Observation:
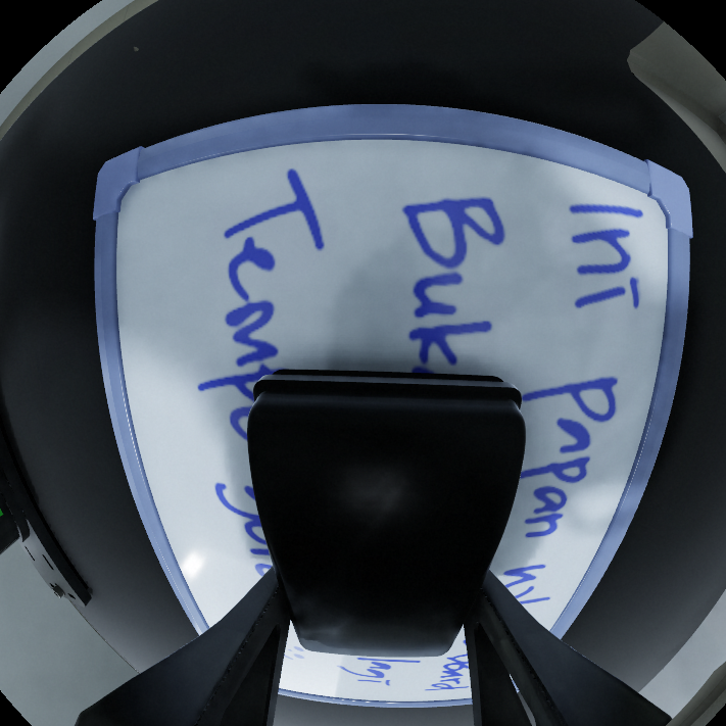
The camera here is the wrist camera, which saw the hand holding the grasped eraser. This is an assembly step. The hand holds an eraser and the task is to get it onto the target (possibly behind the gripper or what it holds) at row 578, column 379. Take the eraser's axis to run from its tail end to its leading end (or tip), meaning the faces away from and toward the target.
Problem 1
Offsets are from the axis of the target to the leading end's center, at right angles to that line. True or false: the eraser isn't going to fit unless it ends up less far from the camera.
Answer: False
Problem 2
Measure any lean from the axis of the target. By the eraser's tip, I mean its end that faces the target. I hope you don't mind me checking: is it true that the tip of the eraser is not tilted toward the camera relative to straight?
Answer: No
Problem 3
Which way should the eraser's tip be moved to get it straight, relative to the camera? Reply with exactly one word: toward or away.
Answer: away
